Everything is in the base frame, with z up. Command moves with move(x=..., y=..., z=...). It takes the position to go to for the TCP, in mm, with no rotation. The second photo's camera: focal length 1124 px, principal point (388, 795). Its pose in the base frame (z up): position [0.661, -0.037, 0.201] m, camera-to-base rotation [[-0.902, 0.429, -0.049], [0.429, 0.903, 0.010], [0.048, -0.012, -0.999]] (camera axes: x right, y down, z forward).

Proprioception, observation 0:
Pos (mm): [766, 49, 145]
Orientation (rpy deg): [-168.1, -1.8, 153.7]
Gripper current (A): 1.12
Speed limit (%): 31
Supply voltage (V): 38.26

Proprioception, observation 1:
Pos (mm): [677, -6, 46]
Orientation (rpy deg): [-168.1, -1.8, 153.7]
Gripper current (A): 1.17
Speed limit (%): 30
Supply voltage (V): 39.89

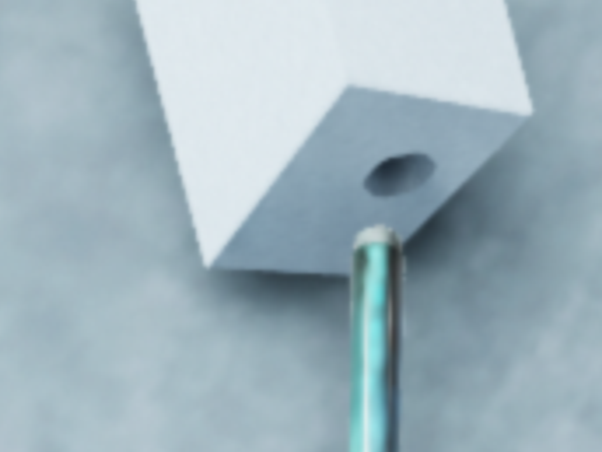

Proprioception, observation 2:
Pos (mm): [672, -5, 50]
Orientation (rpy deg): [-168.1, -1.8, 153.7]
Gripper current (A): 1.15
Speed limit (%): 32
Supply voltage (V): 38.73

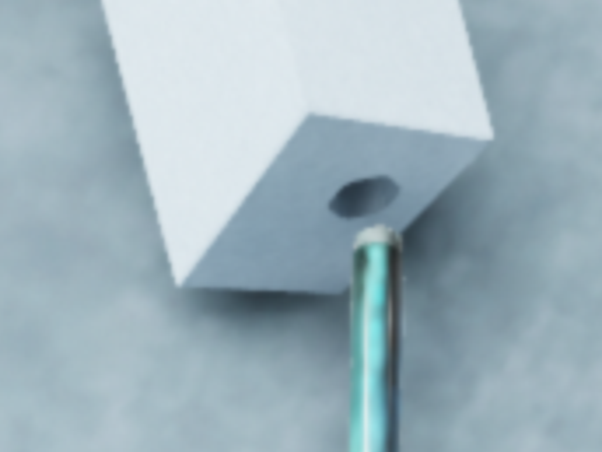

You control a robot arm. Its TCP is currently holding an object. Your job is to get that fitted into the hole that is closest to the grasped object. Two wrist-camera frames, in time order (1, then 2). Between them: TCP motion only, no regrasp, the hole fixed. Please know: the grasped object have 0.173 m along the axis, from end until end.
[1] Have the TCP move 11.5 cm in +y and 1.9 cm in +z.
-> move(x=672, y=110, z=69)
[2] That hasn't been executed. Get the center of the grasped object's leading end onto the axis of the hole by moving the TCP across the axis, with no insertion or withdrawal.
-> move(x=672, y=-5, z=44)
